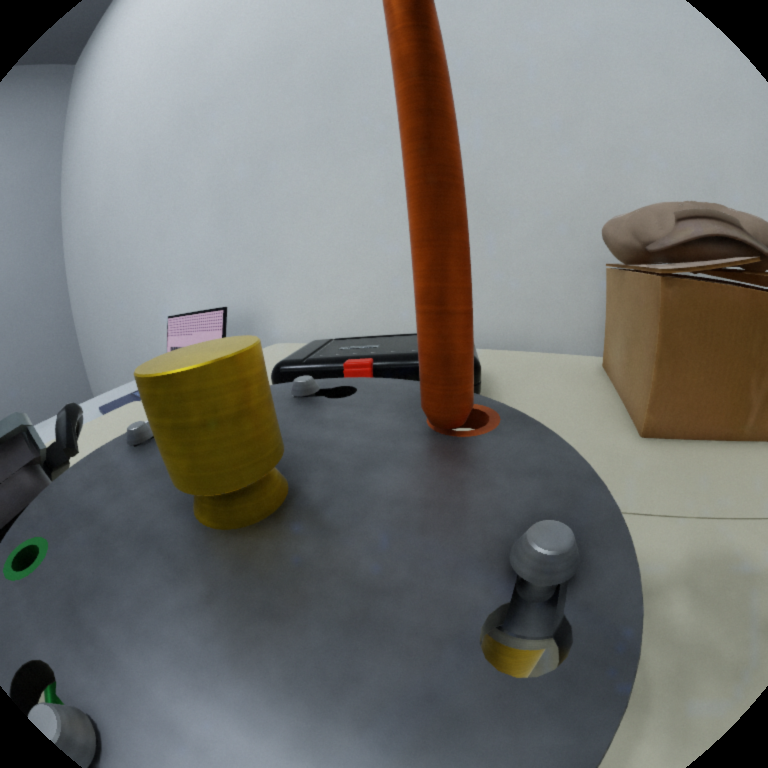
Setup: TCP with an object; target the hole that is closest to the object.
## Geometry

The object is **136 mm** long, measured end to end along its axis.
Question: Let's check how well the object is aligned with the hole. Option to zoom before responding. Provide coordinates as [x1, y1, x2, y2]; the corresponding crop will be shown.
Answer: [260, 200, 550, 490]
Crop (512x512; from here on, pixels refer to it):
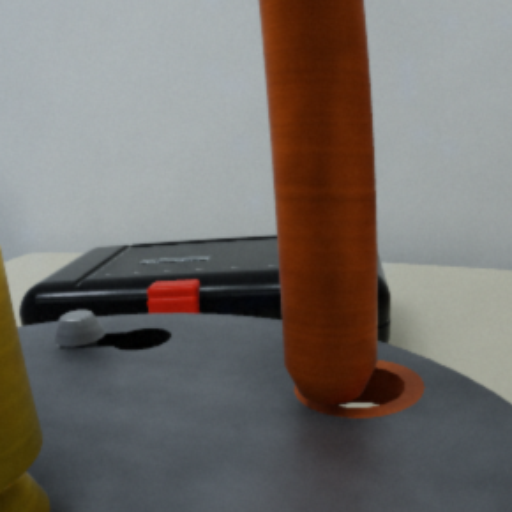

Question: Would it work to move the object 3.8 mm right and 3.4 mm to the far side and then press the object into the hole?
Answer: Yes. It's already straight, so go ahead.

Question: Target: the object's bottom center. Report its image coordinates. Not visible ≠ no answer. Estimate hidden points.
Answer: (331, 388)

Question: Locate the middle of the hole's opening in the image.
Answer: (359, 385)

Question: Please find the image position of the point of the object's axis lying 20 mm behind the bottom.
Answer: (327, 237)

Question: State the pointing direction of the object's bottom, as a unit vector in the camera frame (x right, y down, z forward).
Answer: [0.09, 0.94, 0.34]

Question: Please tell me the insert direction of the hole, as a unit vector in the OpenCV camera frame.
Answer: [0.10, 0.94, 0.34]

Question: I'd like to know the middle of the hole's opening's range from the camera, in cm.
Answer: 8.2 cm

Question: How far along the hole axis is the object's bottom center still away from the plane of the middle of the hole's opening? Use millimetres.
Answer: 1.4 mm

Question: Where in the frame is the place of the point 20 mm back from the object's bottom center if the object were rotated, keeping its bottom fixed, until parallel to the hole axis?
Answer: (324, 238)

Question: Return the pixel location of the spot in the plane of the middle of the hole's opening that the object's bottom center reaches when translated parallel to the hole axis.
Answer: (331, 398)
